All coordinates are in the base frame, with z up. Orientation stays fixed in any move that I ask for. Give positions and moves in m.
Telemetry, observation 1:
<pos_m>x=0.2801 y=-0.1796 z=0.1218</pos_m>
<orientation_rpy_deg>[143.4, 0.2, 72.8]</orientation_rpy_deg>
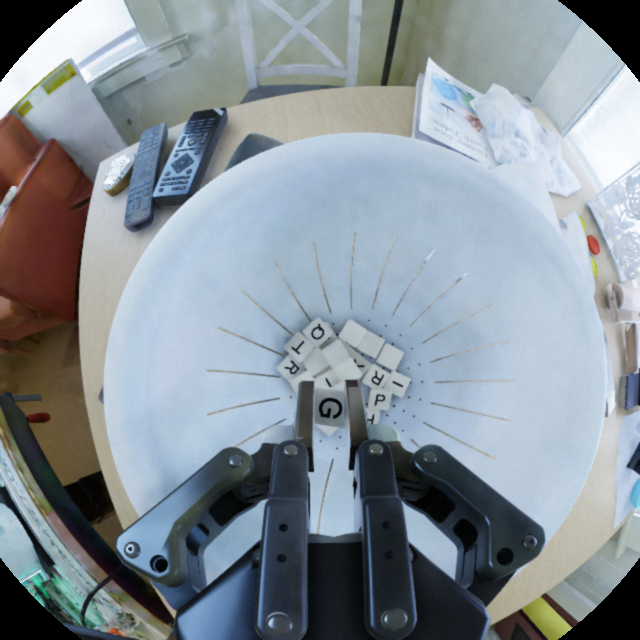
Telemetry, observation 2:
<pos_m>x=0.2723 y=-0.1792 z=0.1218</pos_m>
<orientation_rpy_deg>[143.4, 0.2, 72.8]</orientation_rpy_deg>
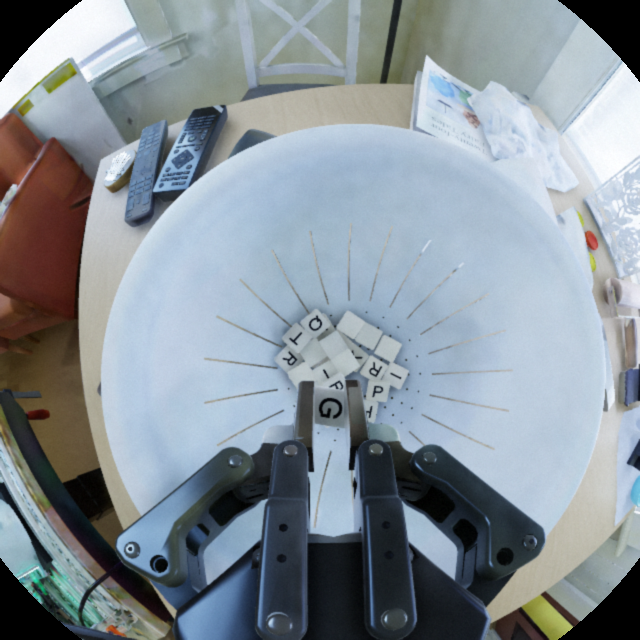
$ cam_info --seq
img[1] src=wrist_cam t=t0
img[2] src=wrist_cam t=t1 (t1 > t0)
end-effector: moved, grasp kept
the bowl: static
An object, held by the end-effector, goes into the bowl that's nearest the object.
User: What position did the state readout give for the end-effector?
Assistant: x=0.2723 y=-0.1792 z=0.1218
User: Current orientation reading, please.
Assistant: [143.4, 0.2, 72.8]
